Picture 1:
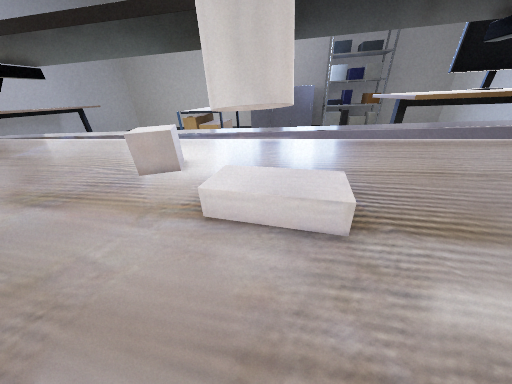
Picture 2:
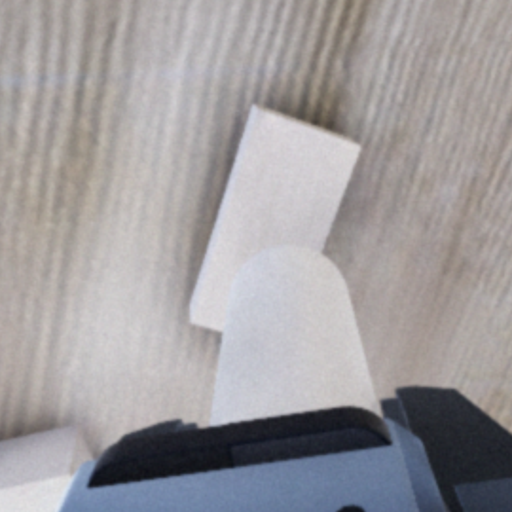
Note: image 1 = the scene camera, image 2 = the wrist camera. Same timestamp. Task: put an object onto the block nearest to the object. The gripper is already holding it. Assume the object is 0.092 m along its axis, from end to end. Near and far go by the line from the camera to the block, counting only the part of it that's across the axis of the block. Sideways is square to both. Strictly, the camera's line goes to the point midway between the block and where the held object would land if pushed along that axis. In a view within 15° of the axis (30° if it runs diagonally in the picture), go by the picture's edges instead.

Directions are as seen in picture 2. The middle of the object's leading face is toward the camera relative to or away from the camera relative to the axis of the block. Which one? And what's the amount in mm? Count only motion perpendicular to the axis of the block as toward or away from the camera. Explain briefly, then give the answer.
Picture 2: leading end at [288, 303], block at [272, 238]
Picture 1: leading end at [252, 108], block at [274, 178]
Let g be the gap along the axis, d the offset away from picture 2's camera, and s the offset to the right in picture 2
s ≈ -2.6 mm
In picture 2 it looks 15.9 mm out along the axis: 0.28 g + 0.96 d + 0.02 s = 15.9
In picture 1 it looks 25.6 mm out along the axis: 0.92 g - 0.21 d - 0.35 s = 25.6
Solving: g = 28.7 mm, d = 8.2 mm
Final answer: away, 8.2 mm
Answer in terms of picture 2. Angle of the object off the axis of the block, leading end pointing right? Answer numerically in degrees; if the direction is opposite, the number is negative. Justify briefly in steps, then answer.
Leading end at [288, 303]
50 mm back along its center line: [293, 396]
If it were straight, that would be at [323, 392]
The difference has a component of 29.2 px left
At about 5.3 px/mm, that's 29.2 / 5.3 = 5.5 mm
Its rear end leans asin(5.5 / 50) = 6° that way, so its leading end points right
Final answer: 6
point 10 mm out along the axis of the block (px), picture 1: [275, 156]
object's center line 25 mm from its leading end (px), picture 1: [246, 21]
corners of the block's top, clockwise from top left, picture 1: [196, 187], [225, 164], [344, 170], [357, 202]
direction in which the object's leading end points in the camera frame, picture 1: [0.06, 0.93, 0.36]
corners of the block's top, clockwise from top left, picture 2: [257, 108], [362, 146], [285, 351], [189, 323]
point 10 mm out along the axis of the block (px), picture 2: [276, 248]
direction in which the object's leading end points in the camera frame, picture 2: [0.00, -0.48, 0.88]
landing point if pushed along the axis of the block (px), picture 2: [274, 269]
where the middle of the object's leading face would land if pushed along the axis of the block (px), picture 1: [255, 180]
